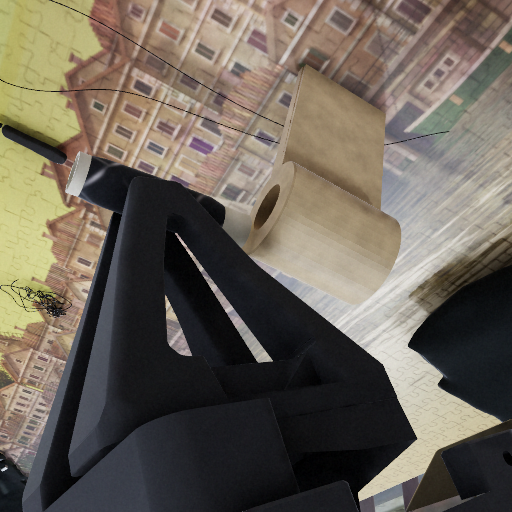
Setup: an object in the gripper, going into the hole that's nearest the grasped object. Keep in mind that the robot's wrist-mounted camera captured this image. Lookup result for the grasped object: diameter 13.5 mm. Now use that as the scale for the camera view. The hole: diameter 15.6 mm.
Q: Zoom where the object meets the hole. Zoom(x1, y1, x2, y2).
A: zoom(110, 100, 350, 340)
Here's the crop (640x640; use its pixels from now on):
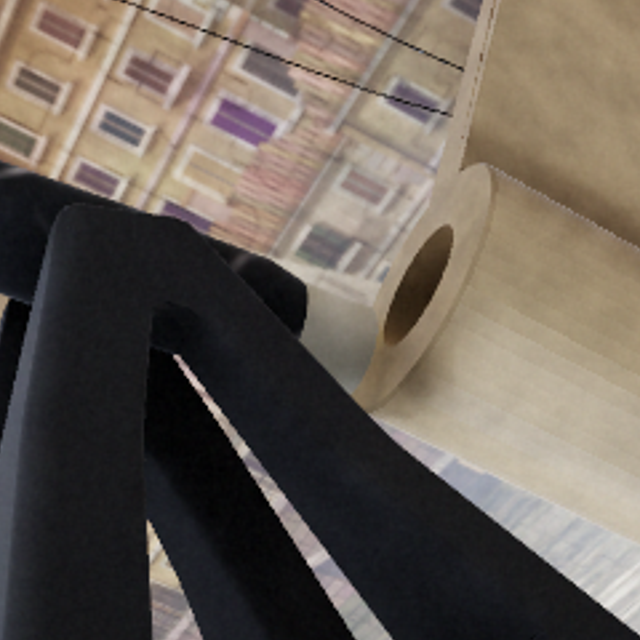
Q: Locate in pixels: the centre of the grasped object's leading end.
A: (351, 352)
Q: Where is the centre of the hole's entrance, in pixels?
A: (417, 285)
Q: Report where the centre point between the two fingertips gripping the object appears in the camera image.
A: (95, 257)
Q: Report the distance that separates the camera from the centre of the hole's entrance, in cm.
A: 16.1 cm
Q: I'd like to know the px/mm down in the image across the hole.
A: 8.7
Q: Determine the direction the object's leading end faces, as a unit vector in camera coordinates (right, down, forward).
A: [0.85, 0.29, 0.44]
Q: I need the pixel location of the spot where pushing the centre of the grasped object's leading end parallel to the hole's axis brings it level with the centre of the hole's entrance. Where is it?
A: (373, 363)
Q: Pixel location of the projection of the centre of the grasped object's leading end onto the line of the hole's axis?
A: (396, 274)
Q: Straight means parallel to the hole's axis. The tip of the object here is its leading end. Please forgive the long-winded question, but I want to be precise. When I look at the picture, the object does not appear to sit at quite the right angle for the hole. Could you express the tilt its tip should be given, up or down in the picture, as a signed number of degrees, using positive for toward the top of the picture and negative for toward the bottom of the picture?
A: -6°
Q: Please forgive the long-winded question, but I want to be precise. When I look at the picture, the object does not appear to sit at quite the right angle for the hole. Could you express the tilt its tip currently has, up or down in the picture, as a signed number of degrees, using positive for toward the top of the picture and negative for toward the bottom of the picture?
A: +6°
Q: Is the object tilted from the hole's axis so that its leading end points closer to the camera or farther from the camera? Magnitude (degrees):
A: Farther, 10°
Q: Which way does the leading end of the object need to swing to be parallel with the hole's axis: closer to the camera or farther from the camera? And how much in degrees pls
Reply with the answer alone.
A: Closer, 10°
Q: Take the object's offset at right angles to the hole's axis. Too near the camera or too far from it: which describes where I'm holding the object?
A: Too far from it.
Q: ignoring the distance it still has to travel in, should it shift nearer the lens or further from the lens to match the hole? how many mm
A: nearer the lens, 1.9 mm
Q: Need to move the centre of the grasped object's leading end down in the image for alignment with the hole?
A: No
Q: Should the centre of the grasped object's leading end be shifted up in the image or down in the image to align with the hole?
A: Up
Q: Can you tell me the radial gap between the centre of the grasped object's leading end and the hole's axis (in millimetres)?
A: 10.5 mm
